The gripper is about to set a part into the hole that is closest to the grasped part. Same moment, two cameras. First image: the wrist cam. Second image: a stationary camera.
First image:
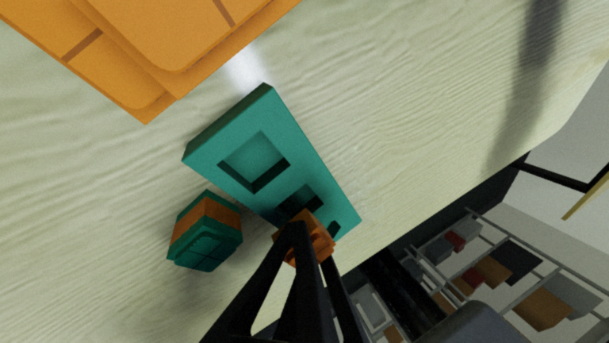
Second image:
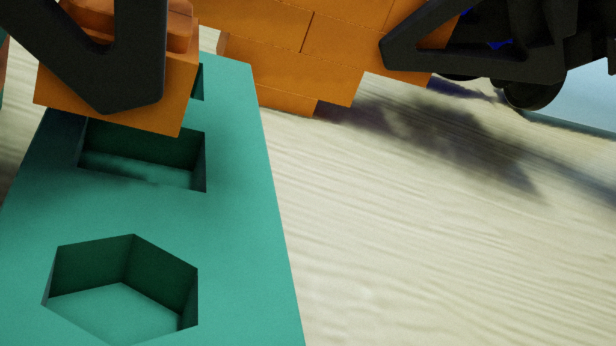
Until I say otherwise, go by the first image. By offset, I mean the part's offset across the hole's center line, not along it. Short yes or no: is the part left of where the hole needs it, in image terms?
Yes
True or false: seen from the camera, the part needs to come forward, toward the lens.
True
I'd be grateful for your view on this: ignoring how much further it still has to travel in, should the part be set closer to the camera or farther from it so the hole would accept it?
closer
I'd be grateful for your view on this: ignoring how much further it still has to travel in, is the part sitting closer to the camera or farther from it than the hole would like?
farther
